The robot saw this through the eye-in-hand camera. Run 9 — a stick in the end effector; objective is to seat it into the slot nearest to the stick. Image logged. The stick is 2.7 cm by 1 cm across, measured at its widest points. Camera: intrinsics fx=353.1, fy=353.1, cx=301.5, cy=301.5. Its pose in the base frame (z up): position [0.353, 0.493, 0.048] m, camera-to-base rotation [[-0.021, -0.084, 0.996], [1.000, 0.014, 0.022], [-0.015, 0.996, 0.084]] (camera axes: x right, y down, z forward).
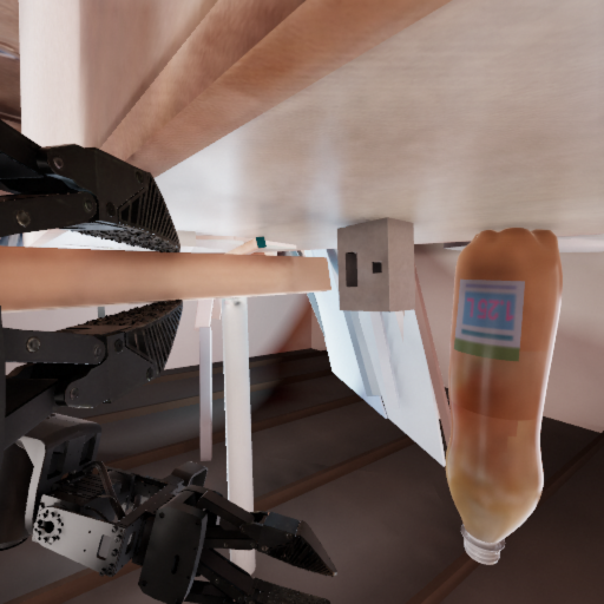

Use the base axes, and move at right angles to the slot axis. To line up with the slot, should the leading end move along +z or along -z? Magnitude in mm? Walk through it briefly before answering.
Move down in the image ≈ -4.6 mm, along [0.00, 0.00, 1.00]
Move farther from the camera ≈ 0.5 mm, along [0.78, -0.63, 0.00]
z: -4.6 × 1.0 + 0.5 × 0.0 = -4.6 mm
=> -z, 4.6 mm
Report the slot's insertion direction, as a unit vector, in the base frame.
[0.63, 0.78, 0.00]
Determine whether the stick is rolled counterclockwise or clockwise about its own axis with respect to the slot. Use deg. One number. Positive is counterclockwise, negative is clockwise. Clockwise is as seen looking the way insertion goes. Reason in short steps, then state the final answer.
Across its leading end, its midline runs from [322, 258] to [327, 291]
Matched to the slot, that would run from [324, 258] to [325, 291]
So it's rolled about 7° counterclockwise
=> 7
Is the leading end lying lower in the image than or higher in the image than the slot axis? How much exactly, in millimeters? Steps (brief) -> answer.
Leading end at [324, 274], slot at [351, 269]
Gap along the axis ≈ 32.5 mm
Pushed straight in, it lands at [351, 274]
Its miss has a component of 5.3 px down in the image
Scale that way ≈ 1.15 px/mm
Offset = 5.3 / 1.15 = 4.6 mm
=> lower, 4.6 mm
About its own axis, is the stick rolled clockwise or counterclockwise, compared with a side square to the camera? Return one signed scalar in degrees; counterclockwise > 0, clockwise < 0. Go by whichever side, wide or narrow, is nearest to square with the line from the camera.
10
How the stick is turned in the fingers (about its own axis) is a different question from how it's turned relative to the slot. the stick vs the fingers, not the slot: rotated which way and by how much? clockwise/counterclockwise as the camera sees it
counterclockwise, 11°
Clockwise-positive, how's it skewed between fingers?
-11°
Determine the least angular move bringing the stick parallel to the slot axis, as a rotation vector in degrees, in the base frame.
[1, -1, 5]
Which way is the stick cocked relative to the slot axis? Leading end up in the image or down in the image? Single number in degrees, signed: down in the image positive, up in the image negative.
-1
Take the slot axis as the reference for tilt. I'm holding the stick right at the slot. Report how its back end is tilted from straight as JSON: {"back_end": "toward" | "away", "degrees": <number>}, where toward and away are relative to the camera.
{"back_end": "toward", "degrees": 5}
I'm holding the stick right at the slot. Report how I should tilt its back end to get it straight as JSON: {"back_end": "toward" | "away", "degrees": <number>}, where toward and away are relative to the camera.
{"back_end": "away", "degrees": 5}
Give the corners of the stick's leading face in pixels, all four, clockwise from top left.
[318, 259], [327, 257], [331, 290], [322, 291]
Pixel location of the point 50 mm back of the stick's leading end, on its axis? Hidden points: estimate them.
[278, 275]
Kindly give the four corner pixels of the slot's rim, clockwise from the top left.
[345, 253], [356, 251], [357, 286], [346, 287]
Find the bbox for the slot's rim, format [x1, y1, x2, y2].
[345, 251, 357, 287]
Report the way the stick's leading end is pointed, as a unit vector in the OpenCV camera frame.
[0.71, -0.07, 0.70]
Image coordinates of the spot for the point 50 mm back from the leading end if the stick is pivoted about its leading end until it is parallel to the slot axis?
[274, 274]
